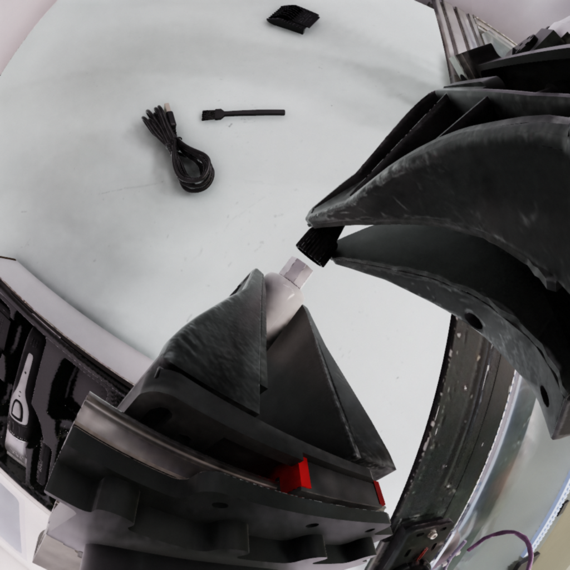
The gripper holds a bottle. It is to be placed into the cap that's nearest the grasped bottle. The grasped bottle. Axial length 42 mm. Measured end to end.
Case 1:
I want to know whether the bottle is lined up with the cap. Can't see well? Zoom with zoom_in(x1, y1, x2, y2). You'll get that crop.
zoom_in(250, 220, 350, 320)
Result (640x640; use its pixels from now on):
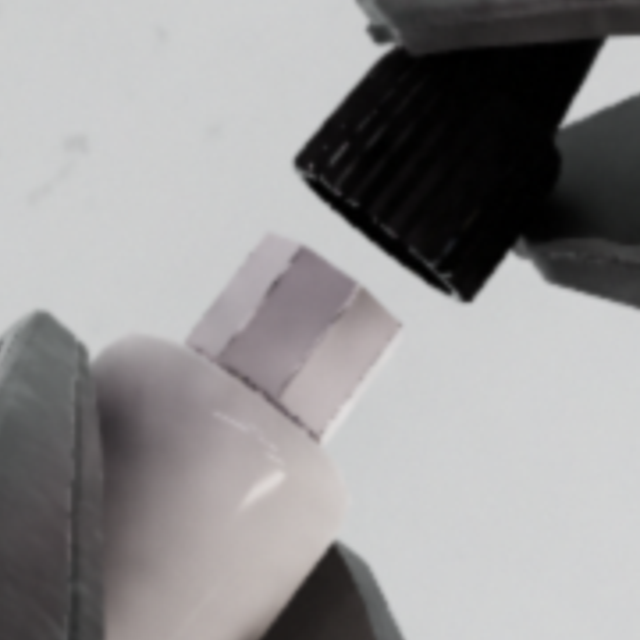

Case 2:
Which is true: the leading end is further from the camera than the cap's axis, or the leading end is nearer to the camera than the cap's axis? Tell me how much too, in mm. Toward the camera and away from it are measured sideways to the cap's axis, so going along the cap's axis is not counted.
Can't tell exactly from this view: somewhere between 9.0 mm nearer and 2.0 mm further. I'd look again from closer, or from another side.

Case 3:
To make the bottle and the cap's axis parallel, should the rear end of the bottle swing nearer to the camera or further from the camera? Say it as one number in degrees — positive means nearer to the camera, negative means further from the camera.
-7

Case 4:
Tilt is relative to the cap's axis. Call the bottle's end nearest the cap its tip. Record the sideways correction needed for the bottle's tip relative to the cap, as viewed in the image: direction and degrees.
Right, 2°
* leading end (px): x=335, y=286
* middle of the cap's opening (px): x=378, y=235
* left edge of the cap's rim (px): x=302, y=175
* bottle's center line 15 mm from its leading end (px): x=202, y=463

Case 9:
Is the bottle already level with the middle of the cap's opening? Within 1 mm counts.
no
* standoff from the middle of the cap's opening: 4.9 mm
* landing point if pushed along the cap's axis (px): x=380, y=230
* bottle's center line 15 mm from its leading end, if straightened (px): x=197, y=459
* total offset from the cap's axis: 3.7 mm
